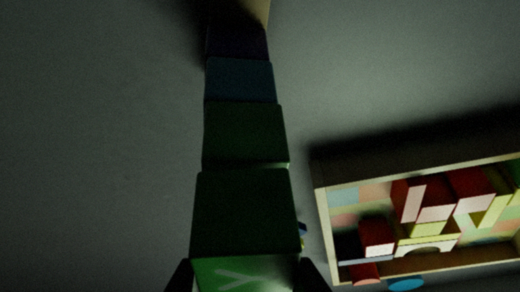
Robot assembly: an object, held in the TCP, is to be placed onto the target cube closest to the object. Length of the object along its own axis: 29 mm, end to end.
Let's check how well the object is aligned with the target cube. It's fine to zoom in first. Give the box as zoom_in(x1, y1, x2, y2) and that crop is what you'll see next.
zoom_in(140, 102, 330, 292)
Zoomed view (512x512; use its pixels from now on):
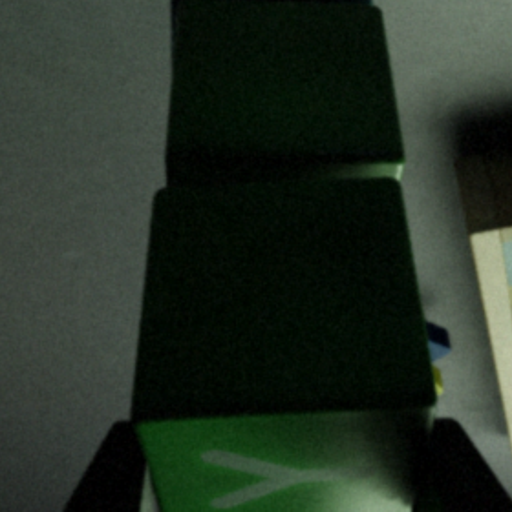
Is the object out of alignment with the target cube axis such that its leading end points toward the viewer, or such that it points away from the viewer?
Away
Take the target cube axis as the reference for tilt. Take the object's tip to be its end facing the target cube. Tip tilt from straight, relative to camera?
4° away from the camera.
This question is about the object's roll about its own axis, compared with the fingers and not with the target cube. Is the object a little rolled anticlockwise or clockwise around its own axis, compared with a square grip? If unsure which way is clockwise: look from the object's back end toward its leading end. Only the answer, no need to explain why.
Anticlockwise
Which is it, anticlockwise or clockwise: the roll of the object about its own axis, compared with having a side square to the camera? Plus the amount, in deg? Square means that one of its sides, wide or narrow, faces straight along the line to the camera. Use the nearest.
Anticlockwise, 1°
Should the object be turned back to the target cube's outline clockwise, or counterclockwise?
clockwise
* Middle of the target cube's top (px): (281, 227)
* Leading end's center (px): (281, 254)
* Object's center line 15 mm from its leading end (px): (285, 357)
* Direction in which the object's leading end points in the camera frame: [-0.06, -0.69, 0.72]
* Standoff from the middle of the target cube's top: 4 mm
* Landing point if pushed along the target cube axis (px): (280, 229)
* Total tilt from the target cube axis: 4°
